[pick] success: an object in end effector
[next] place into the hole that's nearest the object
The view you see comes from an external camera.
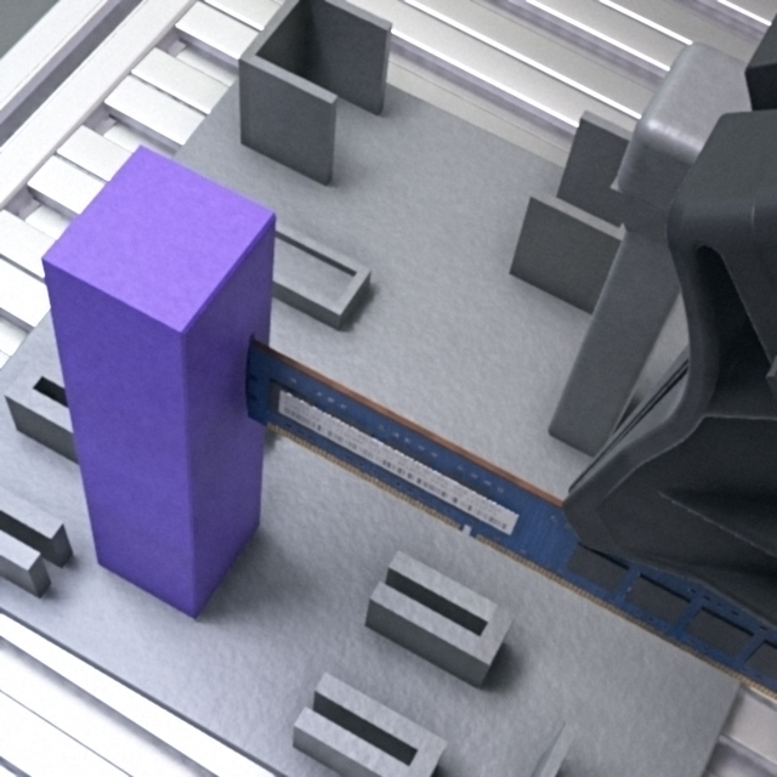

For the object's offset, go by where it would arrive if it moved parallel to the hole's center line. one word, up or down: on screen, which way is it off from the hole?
down
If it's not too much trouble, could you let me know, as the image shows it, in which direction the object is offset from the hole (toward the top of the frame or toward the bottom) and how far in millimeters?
Toward the bottom of the frame, 1 mm
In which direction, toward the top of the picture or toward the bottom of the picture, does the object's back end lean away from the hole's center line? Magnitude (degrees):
0°
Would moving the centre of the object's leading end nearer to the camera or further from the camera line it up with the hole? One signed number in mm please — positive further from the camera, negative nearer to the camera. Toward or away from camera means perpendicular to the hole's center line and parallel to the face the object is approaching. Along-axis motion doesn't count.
3
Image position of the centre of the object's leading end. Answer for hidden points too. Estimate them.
(250, 379)
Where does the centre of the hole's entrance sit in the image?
(250, 373)
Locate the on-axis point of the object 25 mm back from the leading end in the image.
(353, 433)
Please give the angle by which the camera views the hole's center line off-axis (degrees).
75
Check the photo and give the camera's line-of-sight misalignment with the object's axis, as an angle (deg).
76
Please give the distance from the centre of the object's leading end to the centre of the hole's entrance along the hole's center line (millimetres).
1
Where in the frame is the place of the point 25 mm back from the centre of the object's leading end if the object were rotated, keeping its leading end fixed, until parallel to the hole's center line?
(352, 433)
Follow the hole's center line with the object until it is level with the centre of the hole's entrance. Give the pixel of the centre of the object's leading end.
(245, 376)
